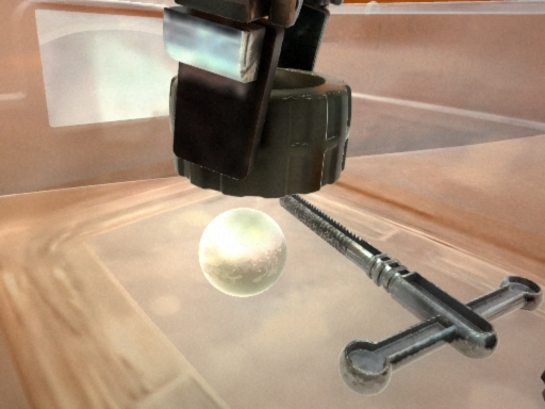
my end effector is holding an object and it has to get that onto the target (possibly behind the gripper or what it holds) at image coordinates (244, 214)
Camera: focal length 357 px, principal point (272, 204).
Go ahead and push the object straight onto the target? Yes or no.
No. Move the object 5 mm left and 1 mm away from the camera. Then slide it straight on.
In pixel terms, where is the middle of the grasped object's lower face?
(259, 161)
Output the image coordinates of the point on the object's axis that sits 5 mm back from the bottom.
(260, 148)
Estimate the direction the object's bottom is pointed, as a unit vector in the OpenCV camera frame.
[-0.04, 0.88, 0.47]
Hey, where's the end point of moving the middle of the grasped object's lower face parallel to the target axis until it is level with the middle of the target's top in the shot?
(257, 215)
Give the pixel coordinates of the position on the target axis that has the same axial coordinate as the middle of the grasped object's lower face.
(245, 160)
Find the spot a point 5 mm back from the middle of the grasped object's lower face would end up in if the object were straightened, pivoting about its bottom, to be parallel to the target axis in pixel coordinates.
(260, 148)
